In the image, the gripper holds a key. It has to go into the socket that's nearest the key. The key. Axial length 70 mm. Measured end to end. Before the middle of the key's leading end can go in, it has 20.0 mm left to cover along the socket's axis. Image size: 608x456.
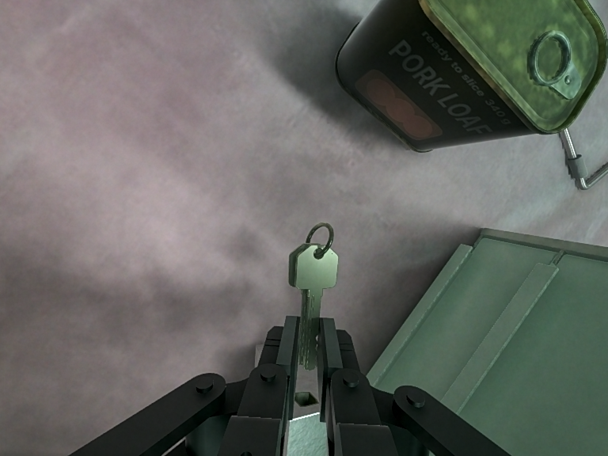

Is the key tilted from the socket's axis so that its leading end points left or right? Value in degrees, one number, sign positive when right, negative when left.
1
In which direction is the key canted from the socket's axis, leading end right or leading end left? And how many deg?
1° right
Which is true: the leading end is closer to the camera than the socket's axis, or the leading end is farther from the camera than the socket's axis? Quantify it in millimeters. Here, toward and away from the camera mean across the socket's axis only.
4.7 mm closer
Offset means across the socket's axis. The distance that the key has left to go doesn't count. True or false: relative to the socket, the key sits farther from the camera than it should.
False
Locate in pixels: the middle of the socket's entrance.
[304, 398]
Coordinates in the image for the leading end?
[306, 367]
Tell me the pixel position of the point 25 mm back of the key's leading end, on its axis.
[309, 317]
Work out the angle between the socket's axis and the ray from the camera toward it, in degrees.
52
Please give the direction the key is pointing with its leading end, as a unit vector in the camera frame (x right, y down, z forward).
[-0.06, 0.99, 0.12]
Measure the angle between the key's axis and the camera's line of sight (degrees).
57
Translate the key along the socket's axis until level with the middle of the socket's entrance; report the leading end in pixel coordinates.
[302, 405]
